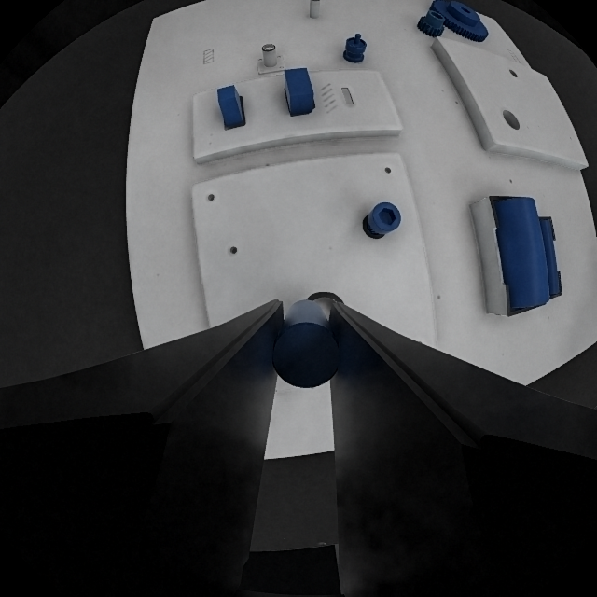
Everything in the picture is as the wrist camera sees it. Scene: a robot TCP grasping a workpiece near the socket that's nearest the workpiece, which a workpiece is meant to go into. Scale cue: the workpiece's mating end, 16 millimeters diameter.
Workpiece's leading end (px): (305, 318)
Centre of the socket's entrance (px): (324, 315)
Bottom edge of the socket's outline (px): (324, 333)
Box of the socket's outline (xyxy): [306, 297, 342, 333]
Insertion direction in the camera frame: [0.00, -0.04, 1.00]
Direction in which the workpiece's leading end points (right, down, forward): [0.02, -0.10, 0.99]
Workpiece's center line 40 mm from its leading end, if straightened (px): (308, 337)
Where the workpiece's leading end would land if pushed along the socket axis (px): (304, 315)

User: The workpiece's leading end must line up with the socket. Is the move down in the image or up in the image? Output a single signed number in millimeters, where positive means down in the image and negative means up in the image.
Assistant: +0.1
